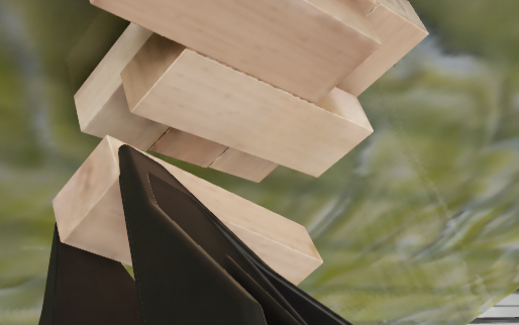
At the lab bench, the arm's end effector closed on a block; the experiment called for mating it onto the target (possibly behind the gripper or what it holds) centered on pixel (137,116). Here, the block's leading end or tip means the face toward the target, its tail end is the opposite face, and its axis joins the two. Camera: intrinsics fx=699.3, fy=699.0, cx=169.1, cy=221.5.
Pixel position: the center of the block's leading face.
x=189, y=214
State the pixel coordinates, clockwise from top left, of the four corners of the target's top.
x=127, y=74, x=195, y=101, x=145, y=153, x=78, y=132
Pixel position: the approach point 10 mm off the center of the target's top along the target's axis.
x=144, y=142
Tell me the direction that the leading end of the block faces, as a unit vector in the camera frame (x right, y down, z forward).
[-0.26, -0.70, 0.66]
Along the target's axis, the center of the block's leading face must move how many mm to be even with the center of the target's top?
33 mm
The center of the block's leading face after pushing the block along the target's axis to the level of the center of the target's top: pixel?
x=163, y=126
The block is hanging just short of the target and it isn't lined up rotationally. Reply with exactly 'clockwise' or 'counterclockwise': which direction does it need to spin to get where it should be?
counterclockwise
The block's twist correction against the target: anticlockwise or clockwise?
The twist correction is anticlockwise.
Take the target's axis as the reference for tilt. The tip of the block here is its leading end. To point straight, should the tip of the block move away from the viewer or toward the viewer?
toward
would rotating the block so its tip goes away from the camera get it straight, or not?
no
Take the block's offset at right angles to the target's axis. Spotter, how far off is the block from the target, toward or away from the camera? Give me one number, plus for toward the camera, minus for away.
-7 mm
